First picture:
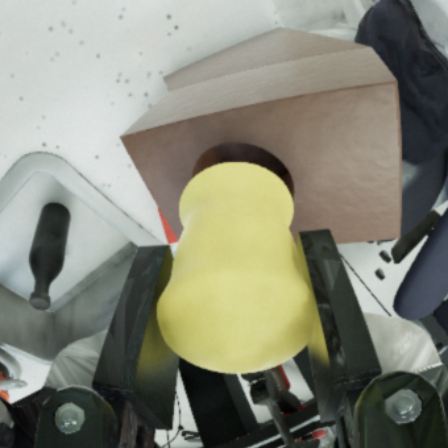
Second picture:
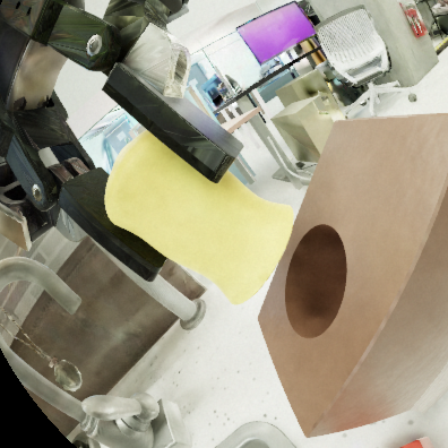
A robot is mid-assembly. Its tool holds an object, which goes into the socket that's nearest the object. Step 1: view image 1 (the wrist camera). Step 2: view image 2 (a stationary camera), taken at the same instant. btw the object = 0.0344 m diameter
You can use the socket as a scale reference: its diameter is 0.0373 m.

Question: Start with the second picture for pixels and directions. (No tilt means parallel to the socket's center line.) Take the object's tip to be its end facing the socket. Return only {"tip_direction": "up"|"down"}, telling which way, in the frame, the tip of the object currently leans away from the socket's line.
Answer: {"tip_direction": "down"}

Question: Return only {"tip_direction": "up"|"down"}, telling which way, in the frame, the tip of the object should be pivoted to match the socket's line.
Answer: {"tip_direction": "up"}

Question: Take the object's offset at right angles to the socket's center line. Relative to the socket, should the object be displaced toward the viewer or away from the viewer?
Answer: Toward the viewer

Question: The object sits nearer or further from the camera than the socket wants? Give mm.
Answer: Further, 2 mm.

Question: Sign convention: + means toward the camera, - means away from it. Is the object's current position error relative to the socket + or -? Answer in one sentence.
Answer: The error is -.

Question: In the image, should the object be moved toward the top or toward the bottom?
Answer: Bottom

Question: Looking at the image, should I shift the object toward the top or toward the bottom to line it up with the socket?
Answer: Shift it toward the bottom of the image.
